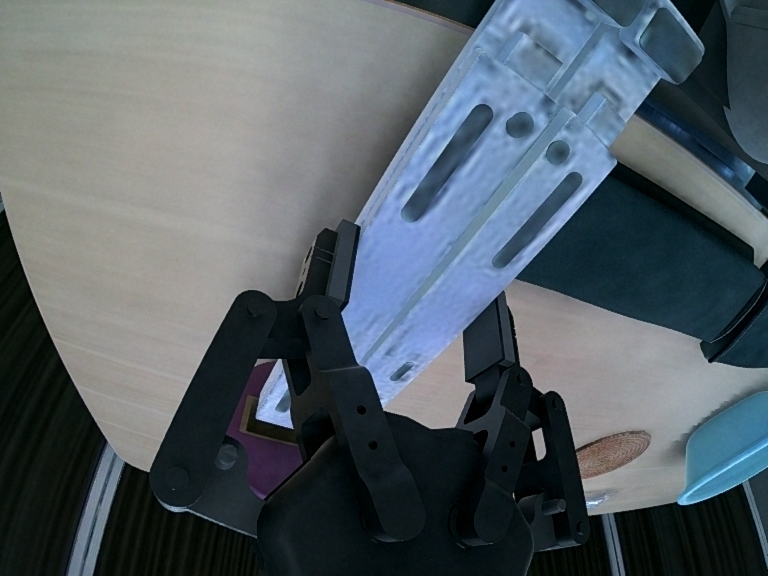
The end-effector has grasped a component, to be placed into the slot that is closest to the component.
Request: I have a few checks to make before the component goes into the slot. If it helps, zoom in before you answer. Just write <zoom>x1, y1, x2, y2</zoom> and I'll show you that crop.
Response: <zoom>130, 130, 540, 540</zoom>
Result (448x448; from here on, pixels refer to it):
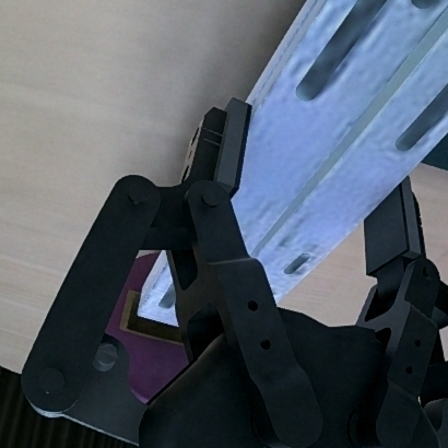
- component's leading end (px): (188, 315)
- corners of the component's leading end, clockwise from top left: (142, 286), (236, 313), (234, 341), (136, 315)
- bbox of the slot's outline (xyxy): [126, 293, 235, 354]
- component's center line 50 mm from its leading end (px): (220, 275)
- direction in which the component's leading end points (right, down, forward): [-0.47, 0.64, 0.60]
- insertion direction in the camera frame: [-0.39, 0.68, 0.62]
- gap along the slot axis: 10 mm
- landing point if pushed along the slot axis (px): (184, 322)
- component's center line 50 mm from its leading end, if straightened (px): (211, 272)
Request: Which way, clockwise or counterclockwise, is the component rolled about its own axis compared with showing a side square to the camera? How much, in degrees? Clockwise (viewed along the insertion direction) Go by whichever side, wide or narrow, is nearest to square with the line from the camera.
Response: counterclockwise, 26.7 degrees
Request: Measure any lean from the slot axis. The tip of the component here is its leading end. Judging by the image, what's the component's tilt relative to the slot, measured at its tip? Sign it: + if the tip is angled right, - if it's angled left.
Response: -5.0°
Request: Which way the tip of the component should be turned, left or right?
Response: It should be turned to the right.
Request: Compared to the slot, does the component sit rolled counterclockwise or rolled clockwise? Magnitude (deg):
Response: counterclockwise, 0.7 degrees
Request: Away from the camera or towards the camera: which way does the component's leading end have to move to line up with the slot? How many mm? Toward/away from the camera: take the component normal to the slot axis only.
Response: towards, 2 mm
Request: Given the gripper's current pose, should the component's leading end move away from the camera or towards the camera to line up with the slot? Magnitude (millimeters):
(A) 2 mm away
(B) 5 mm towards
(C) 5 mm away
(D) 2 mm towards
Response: D
